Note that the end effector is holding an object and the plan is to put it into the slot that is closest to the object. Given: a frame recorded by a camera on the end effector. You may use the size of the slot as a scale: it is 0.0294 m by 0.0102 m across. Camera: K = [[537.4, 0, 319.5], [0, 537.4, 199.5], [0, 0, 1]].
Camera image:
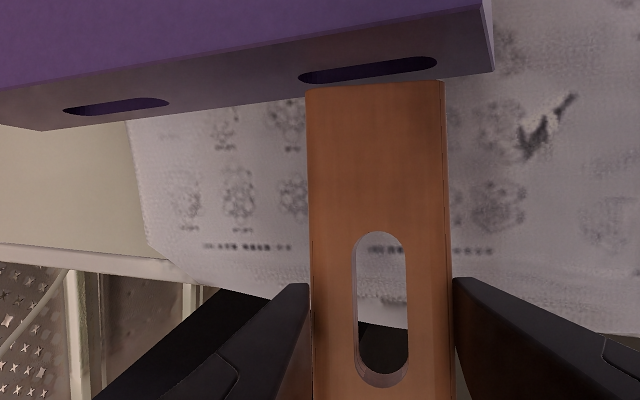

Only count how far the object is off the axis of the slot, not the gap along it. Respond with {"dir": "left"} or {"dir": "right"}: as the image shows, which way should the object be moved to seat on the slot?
{"dir": "left"}
